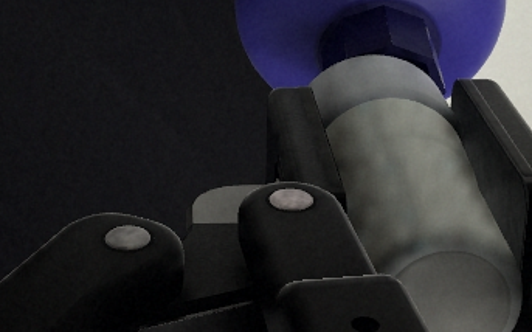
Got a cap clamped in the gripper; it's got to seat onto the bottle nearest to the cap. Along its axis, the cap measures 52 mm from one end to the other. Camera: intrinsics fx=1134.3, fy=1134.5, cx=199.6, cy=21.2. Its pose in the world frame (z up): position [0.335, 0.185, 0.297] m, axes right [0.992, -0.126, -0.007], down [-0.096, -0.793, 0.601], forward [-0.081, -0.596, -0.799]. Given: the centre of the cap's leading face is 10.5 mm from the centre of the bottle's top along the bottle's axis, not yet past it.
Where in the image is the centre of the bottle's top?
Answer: [385, 91]

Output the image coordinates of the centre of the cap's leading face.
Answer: [368, 127]

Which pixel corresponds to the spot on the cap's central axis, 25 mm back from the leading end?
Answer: [400, 201]

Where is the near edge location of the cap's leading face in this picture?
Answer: [352, 56]

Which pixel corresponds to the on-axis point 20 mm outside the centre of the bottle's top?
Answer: [402, 176]

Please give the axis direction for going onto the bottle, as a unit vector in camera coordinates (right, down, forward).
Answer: [0.01, -0.60, 0.80]

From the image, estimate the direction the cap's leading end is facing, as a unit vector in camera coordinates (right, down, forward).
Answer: [-0.03, -0.32, 0.95]

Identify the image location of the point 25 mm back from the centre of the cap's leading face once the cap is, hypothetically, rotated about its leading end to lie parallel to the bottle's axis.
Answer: [388, 248]

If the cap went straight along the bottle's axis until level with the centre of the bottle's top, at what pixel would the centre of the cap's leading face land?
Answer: [361, 84]

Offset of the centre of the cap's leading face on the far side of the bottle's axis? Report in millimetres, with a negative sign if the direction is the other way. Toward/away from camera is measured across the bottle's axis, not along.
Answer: -2.3

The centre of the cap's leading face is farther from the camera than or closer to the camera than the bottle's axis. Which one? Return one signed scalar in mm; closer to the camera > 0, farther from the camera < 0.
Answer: 2.3

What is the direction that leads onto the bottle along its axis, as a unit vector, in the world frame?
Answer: [0.00, 0.00, -1.00]

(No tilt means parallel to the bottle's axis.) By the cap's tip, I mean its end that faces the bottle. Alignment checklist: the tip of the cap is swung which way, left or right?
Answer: left

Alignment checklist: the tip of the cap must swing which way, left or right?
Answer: right

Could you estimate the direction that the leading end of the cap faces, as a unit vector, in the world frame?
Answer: [-0.08, -0.31, -0.95]

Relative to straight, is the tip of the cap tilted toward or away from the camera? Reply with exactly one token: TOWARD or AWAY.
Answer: AWAY

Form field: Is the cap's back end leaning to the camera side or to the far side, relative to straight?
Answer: The back end leans 18° to the camera side.

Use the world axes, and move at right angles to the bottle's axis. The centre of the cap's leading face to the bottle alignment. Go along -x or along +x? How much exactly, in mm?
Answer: 4.0 mm +x

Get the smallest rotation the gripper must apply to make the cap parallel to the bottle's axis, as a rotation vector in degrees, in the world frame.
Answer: [18, -5, 0]

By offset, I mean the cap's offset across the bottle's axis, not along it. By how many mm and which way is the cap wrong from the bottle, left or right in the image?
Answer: 3.8 mm left

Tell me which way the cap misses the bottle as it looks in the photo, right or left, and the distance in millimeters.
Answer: Left, 3.8 millimeters

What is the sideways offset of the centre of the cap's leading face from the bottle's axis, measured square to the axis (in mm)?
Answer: 4.4
